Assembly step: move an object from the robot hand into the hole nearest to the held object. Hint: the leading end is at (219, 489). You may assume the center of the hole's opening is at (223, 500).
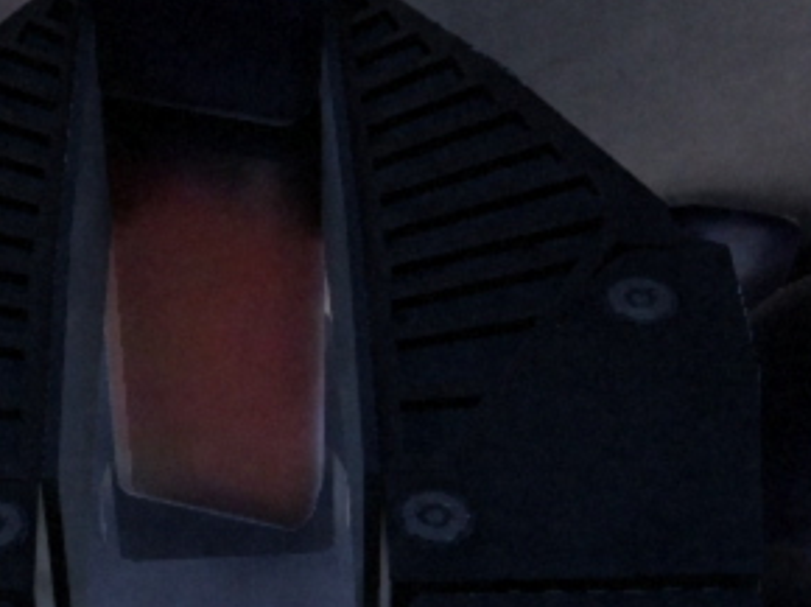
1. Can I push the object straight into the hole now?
Not yet. Twist the object 18.2 deg anticlockwise, as seen from its tail end. Then push it straight in.
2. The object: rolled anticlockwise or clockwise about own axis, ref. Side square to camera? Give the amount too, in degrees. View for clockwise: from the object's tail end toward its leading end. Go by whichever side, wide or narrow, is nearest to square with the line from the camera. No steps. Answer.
17.5 deg clockwise
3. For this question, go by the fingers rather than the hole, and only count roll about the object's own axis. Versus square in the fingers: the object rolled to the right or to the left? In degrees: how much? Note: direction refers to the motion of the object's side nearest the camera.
16.6 deg left
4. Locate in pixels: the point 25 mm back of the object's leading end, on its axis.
(214, 343)
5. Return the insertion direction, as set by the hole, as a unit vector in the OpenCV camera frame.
[0.07, 0.74, 0.66]
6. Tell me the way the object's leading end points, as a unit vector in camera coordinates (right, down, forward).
[0.05, 0.75, 0.66]
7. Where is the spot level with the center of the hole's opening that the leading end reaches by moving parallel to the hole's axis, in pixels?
(220, 499)
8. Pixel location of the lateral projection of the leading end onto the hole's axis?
(223, 490)
